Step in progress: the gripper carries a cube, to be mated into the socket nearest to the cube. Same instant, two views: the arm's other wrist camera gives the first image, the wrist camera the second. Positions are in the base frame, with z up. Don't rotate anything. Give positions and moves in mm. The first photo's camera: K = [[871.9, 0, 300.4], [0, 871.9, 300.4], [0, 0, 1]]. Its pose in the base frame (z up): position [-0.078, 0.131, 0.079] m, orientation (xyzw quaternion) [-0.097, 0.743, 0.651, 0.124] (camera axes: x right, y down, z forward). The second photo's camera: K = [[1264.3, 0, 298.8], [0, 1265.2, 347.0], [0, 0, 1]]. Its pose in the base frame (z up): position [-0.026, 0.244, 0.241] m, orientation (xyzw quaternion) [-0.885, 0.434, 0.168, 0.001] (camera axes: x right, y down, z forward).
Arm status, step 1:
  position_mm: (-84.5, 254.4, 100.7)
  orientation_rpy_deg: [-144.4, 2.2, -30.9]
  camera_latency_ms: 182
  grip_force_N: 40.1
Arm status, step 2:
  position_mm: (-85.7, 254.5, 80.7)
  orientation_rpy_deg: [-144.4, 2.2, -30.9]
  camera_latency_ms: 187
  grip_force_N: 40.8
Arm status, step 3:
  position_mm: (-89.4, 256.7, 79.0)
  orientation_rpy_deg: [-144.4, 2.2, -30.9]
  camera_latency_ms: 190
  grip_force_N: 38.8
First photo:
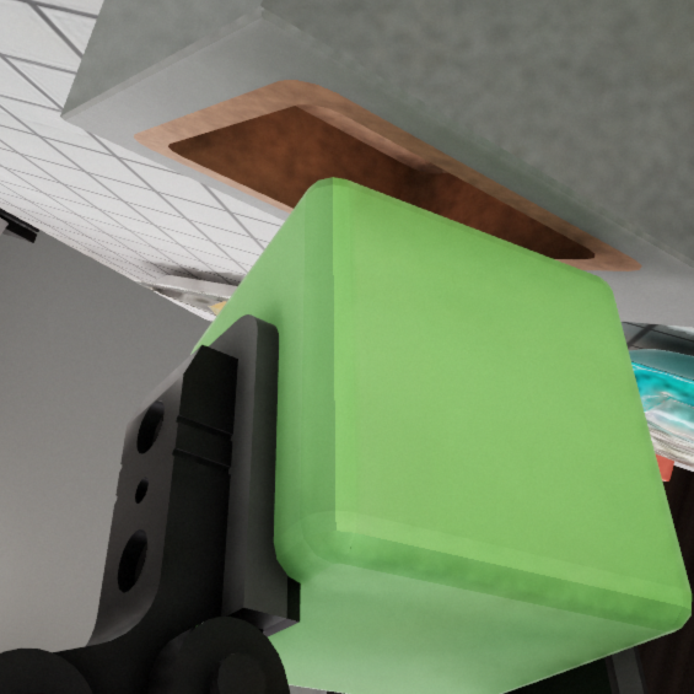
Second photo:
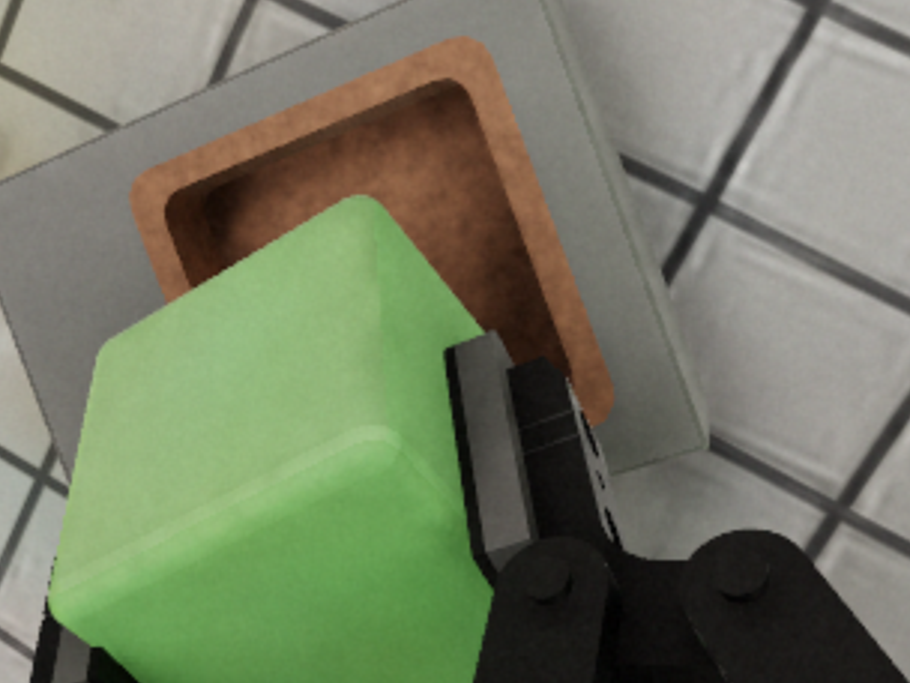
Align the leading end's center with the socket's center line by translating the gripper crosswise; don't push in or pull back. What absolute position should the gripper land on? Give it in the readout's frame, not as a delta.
(-80.7, 261.2, 79.0)
